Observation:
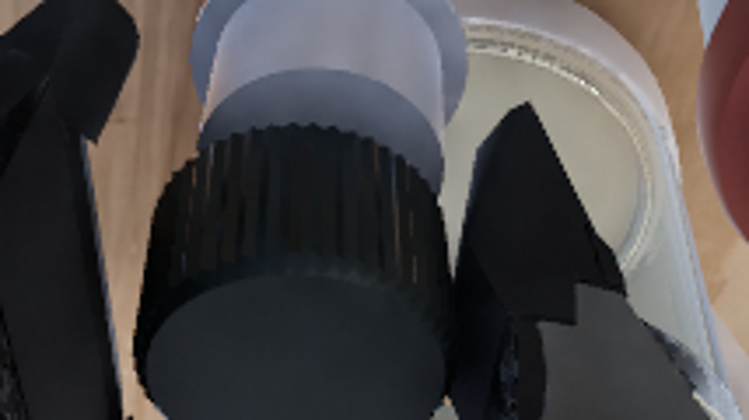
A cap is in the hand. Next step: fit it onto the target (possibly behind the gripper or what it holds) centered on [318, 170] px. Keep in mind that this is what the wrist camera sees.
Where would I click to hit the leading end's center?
(298, 238)

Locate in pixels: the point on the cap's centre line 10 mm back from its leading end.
(296, 306)

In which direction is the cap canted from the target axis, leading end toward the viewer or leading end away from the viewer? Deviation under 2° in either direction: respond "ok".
ok

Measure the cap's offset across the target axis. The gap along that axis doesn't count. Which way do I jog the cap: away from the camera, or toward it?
toward

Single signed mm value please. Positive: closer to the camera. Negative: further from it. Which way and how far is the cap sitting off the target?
-7

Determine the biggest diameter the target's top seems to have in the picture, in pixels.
250

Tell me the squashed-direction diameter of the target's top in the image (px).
191

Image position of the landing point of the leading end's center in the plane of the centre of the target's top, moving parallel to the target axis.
(300, 220)

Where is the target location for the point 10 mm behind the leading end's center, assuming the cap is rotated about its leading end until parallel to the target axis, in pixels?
(291, 305)

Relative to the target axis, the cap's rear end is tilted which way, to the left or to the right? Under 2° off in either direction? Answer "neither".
right

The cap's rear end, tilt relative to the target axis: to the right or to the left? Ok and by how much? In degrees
3° right

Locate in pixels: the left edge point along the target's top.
(194, 158)

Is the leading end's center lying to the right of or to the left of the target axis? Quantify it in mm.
1 mm left

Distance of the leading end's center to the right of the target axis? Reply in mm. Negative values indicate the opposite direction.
-1

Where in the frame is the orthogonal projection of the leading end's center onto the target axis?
(317, 188)

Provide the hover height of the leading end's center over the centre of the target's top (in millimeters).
3

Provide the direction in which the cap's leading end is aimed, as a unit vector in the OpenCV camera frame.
[0.03, -0.69, 0.72]
